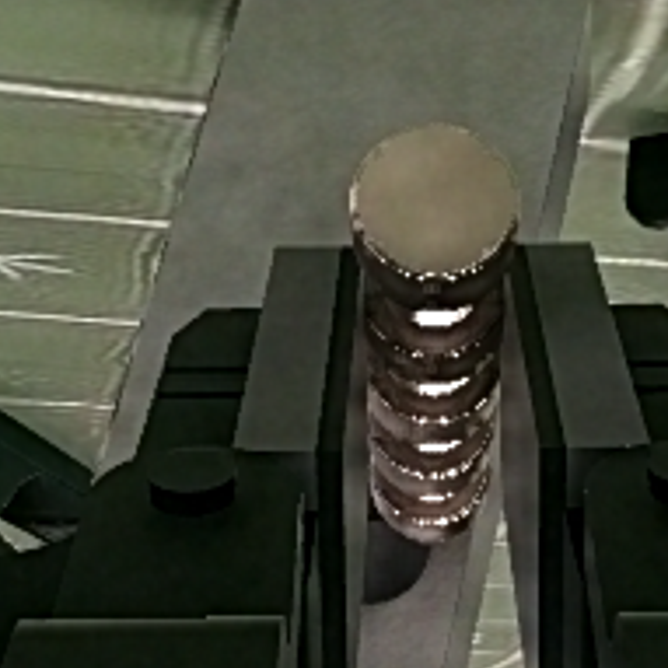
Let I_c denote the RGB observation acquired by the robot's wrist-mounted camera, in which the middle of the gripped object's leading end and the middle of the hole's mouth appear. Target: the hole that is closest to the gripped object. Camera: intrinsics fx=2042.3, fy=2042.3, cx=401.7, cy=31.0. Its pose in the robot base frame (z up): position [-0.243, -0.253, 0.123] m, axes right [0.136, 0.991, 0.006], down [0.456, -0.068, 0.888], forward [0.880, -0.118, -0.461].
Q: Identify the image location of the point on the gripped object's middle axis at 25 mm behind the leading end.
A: (431, 434)
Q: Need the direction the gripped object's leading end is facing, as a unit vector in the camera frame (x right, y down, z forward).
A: [0.01, 0.47, 0.88]
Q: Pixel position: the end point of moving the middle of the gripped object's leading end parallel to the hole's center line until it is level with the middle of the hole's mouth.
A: (430, 509)
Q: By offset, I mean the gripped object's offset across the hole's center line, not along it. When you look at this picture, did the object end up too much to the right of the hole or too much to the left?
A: right
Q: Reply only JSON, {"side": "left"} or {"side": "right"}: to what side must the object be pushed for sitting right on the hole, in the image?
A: {"side": "left"}
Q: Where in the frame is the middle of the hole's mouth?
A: (370, 542)
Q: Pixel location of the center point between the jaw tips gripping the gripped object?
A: (434, 400)
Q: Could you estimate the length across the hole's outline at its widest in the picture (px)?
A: 123
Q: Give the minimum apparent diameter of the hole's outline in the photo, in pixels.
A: 119
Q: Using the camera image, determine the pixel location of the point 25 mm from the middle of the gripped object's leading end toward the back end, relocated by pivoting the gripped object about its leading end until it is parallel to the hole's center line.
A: (414, 437)
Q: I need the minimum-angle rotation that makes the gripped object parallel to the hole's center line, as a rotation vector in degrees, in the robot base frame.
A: [0, 1, 4]
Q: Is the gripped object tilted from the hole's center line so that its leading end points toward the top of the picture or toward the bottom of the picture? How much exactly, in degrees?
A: 1° down
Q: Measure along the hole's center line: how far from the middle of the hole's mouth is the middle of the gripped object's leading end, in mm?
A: Can't tell exactly when looking along the axis: about 0 to 10 mm. A side view would settle it.
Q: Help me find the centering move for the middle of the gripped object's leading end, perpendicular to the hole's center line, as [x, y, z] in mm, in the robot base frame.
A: [-0.4, -6.2, 3.2]
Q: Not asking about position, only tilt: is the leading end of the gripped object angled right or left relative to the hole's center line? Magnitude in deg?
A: 4° left
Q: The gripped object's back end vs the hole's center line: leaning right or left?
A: Right
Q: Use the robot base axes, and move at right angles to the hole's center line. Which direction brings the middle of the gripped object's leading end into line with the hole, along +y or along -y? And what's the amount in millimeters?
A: 6.2 mm -y
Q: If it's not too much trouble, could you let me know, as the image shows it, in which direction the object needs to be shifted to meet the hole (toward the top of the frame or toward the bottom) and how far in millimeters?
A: Toward the bottom of the frame, 3.3 mm
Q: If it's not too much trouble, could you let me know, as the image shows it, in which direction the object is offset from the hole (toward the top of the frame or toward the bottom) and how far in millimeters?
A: Toward the top of the frame, 3.3 mm
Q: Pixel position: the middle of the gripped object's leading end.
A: (430, 507)
